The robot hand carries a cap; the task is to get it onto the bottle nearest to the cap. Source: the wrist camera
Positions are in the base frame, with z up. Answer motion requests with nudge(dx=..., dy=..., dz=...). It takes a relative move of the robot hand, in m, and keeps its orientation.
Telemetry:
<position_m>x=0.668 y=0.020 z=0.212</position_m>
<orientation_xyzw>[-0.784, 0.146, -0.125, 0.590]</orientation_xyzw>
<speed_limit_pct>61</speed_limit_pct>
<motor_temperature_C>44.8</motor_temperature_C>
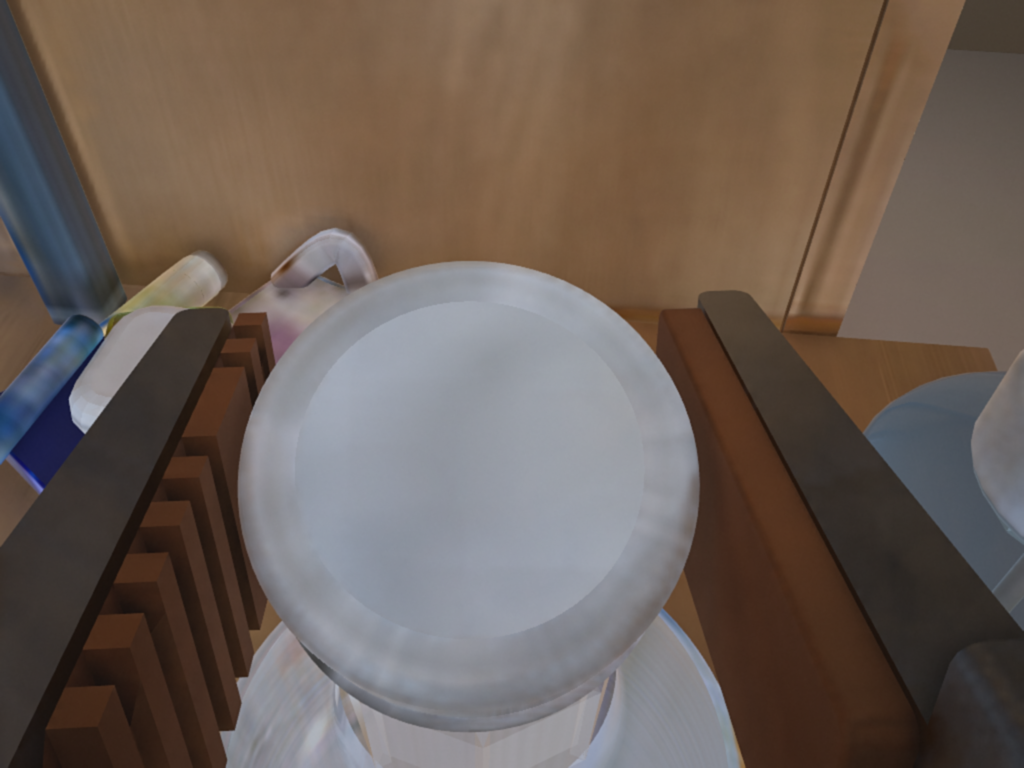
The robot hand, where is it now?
x=0.668 y=0.020 z=0.212
